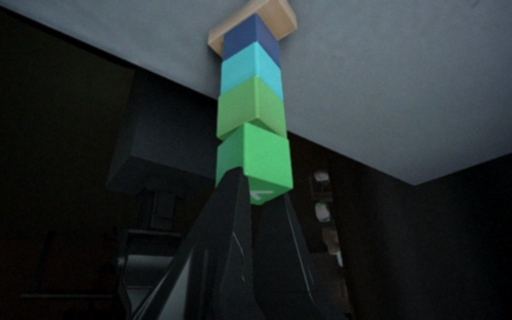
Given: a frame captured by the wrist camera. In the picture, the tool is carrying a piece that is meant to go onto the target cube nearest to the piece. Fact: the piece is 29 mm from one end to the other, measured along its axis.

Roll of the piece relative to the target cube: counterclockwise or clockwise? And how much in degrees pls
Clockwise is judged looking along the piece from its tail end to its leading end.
18 degrees counterclockwise

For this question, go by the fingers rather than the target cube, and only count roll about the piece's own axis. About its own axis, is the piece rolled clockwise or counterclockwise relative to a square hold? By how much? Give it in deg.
15 degrees counterclockwise

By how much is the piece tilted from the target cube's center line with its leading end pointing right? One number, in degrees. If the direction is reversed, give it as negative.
0

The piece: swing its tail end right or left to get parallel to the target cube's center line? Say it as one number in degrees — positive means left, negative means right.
0

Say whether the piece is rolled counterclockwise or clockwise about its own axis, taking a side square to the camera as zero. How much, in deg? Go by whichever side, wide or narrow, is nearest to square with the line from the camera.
35 degrees clockwise

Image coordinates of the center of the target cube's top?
[252, 139]

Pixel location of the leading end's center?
[252, 143]

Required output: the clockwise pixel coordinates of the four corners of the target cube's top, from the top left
[214, 137], [257, 116], [288, 141], [248, 157]

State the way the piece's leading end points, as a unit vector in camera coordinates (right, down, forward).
[-0.02, -0.87, 0.49]

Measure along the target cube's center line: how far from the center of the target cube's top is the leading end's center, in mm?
2 mm

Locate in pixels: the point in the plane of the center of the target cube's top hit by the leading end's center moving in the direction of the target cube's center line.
[252, 139]
